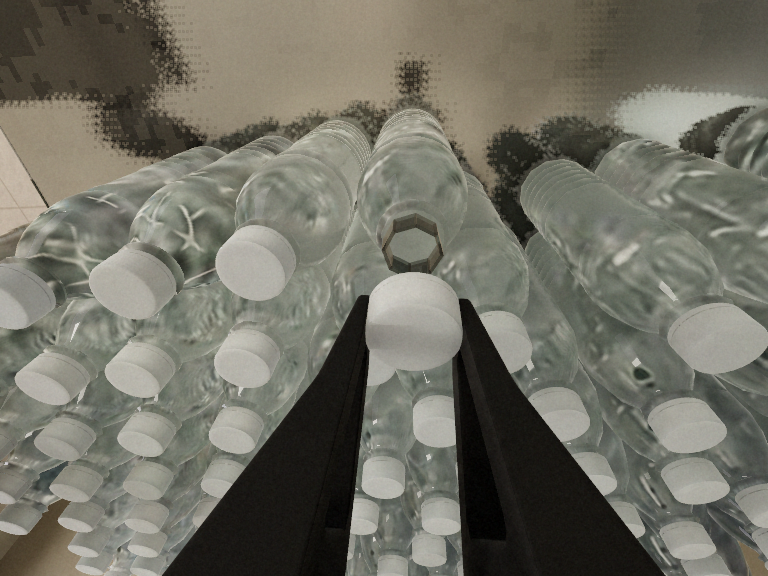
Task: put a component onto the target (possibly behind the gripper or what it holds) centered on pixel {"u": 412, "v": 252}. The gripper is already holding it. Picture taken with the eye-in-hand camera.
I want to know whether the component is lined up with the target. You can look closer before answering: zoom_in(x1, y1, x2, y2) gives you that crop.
zoom_in(330, 220, 510, 400)
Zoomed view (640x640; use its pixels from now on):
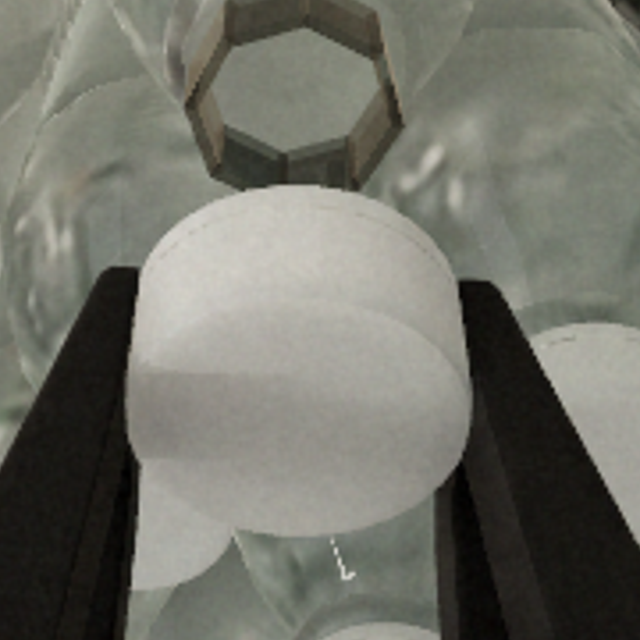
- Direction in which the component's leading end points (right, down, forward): [0.06, -0.62, 0.78]
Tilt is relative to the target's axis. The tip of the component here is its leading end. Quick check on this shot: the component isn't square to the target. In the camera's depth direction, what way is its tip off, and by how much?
Toward the camera, 5°
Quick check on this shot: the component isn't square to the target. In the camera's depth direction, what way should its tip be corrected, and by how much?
Away from the camera, 5°
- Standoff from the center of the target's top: 27.1 mm
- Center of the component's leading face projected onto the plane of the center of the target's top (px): (293, 160)
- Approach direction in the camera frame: [0.06, -0.55, 0.83]
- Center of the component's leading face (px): (295, 312)
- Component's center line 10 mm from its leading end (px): (295, 393)
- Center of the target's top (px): (293, 116)
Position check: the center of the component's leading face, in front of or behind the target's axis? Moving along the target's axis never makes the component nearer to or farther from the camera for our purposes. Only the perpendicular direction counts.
Behind
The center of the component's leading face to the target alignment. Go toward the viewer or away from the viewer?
Toward
